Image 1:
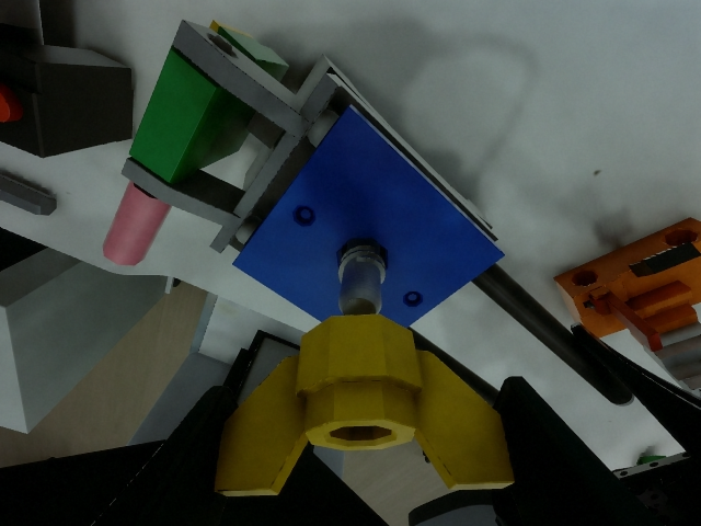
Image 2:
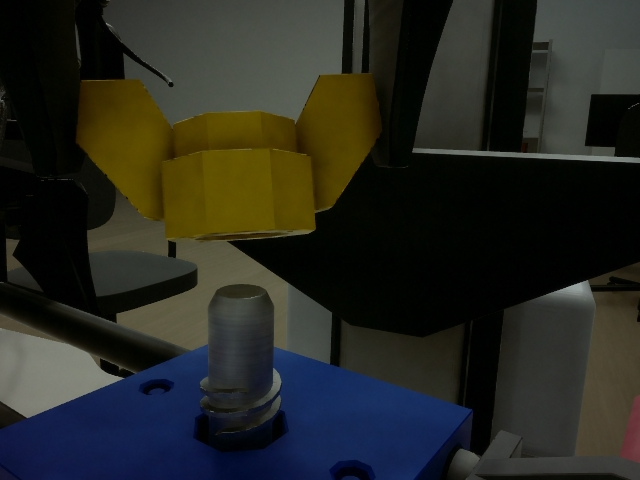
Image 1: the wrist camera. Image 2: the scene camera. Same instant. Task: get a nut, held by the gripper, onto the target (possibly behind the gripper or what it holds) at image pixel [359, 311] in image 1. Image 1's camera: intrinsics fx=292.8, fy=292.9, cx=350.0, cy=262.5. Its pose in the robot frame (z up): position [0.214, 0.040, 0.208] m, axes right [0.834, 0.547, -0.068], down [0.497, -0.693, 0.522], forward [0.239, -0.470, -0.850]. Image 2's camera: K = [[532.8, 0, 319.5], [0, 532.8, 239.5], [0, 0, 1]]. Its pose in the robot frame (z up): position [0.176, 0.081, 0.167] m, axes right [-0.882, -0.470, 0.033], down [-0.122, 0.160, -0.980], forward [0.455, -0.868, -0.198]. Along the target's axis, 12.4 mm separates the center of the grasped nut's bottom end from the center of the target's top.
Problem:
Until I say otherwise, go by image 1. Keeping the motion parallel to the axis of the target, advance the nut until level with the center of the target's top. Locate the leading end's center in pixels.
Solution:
(359, 317)
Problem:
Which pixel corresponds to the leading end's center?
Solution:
(357, 343)
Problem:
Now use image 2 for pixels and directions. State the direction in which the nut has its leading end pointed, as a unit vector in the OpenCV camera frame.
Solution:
[0.07, 1.00, -0.04]
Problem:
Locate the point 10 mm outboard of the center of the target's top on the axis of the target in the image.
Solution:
(241, 250)
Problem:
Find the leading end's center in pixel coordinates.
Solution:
(242, 237)
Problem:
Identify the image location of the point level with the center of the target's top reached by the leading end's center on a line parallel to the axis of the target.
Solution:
(242, 287)
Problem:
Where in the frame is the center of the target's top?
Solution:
(241, 290)
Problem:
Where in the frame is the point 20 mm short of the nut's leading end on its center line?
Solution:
(237, 155)
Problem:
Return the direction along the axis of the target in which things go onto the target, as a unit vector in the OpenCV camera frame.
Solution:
[-0.03, 0.98, 0.20]
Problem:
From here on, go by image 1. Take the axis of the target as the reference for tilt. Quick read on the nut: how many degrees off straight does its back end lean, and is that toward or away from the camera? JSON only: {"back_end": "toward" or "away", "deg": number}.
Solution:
{"back_end": "away", "deg": 14}
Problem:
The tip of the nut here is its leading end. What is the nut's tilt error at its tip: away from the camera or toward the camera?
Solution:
The tip is off by 14° toward the camera.
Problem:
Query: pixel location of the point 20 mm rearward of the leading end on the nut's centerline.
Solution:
(359, 408)
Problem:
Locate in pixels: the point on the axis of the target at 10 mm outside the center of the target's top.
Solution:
(358, 331)
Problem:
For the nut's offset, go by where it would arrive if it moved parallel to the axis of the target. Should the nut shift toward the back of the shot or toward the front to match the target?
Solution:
Toward the front
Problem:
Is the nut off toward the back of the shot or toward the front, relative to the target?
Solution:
Toward the back
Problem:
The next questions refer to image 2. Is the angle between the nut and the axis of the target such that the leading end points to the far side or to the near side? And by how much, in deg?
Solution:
14° to the near side
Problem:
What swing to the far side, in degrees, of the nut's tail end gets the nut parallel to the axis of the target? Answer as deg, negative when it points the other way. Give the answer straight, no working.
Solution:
-14
